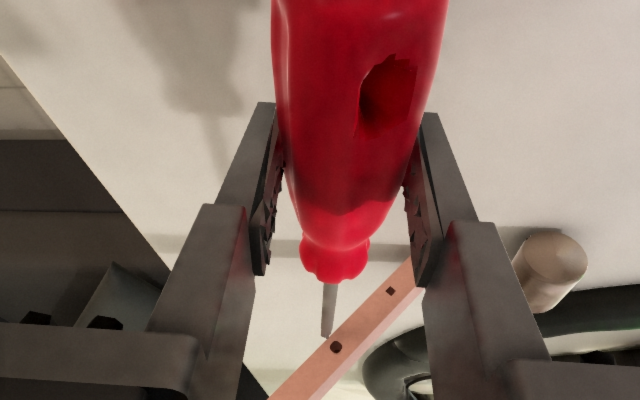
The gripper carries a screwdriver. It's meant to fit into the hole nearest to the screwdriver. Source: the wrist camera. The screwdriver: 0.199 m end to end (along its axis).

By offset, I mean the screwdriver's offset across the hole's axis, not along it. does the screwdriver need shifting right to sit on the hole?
yes
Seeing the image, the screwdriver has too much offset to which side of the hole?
The left
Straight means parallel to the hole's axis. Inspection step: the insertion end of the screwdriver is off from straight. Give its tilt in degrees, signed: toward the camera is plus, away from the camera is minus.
-3°
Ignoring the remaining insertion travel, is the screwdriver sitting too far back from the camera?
Yes.
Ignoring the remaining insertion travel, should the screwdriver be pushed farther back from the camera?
No.
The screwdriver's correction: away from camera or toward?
Toward the camera.
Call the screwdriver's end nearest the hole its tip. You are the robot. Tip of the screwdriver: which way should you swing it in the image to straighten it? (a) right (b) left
a
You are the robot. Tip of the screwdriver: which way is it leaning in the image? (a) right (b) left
b
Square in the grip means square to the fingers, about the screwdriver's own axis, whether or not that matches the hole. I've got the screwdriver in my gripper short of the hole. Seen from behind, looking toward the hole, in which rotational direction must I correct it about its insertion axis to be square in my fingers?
Counter-clockwise
